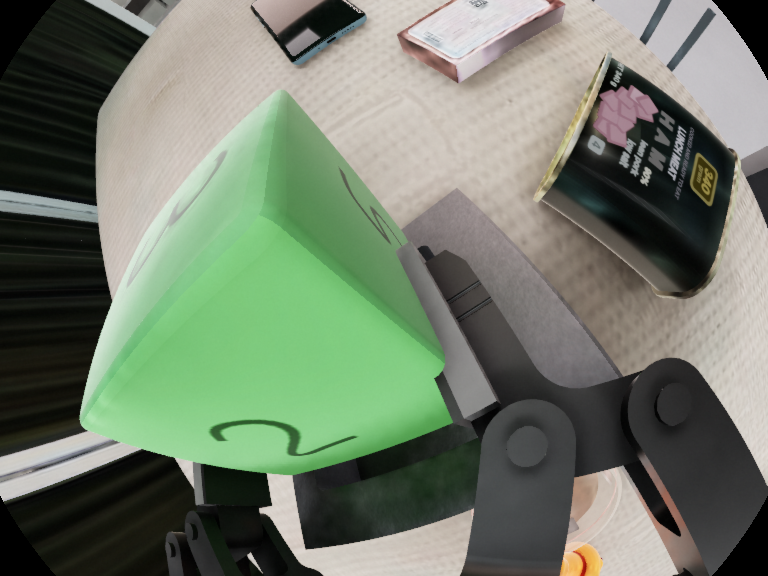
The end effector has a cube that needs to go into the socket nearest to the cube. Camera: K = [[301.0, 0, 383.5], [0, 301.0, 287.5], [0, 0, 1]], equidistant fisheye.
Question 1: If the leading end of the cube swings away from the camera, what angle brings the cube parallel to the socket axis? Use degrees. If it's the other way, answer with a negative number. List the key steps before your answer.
Leading end at (348, 350)
50 mm back along its center line: (223, 275)
If it were straight, that would be at (218, 274)
The difference has a component of 4.3 px towards the camera
At about 0.99 px/mm, that's 4.3 / 0.99 = 4.3 mm
Its rear end leans asin(4.3 / 50) = 5° that way, so its leading end points away from the camera
So: -5
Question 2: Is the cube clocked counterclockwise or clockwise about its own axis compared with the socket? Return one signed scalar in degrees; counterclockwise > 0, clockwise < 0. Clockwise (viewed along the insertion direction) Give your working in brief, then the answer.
Across its leading end, its midline runs from (278, 391) to (438, 295)
Matched to the socket, that would run from (278, 392) to (438, 294)
So it's rolled about 1° clockwise
So: -1
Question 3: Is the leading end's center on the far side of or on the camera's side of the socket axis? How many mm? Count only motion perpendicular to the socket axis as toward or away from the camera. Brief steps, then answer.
Leading end at (348, 350), socket at (374, 364)
Gap along the axis ≈ 10.0 mm
Pushed straight in, it lands at (366, 360)
Its miss has a component of 9.0 px away from the camera
Scale that way ≈ 2.07 px/mm
Offset = 9.0 / 2.07 = 4.3 mm
So: 4.3 mm to the far side
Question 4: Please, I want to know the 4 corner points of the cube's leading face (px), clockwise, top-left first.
(272, 318), (400, 227), (494, 402), (292, 485)
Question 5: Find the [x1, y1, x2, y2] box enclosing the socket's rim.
[296, 238, 526, 500]
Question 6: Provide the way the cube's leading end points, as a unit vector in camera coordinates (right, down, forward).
[0.51, 0.48, 0.71]
